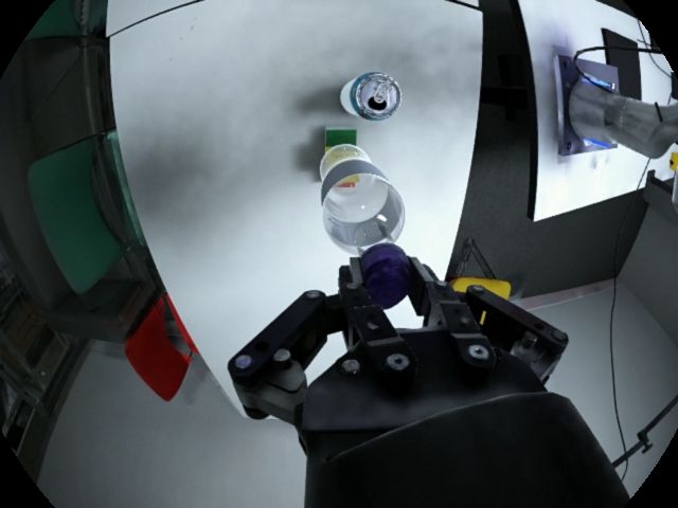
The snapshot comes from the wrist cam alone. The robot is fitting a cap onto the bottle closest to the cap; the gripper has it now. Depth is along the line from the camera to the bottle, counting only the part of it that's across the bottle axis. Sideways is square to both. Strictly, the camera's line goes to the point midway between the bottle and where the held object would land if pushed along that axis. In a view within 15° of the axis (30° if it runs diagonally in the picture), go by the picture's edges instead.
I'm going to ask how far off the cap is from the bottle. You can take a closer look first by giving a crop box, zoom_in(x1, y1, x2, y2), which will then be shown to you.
zoom_in(320, 220, 430, 330)
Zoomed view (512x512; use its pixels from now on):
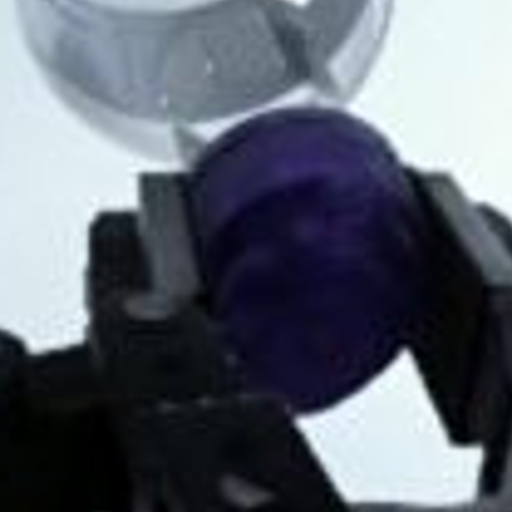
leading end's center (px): (293, 205)
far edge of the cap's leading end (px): (323, 290)
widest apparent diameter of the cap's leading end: 231 px
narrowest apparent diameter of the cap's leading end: 189 px
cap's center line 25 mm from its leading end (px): (323, 326)
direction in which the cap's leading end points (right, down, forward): [-0.01, -0.55, 0.84]
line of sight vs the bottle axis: 35 degrees
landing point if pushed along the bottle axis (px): (271, 145)
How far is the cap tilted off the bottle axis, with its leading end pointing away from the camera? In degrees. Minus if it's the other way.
+1
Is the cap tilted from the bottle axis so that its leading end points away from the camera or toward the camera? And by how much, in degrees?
away, 1 degree
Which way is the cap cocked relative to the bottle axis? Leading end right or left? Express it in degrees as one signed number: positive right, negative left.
+3
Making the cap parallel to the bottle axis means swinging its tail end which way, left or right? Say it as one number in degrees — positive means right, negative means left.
+3
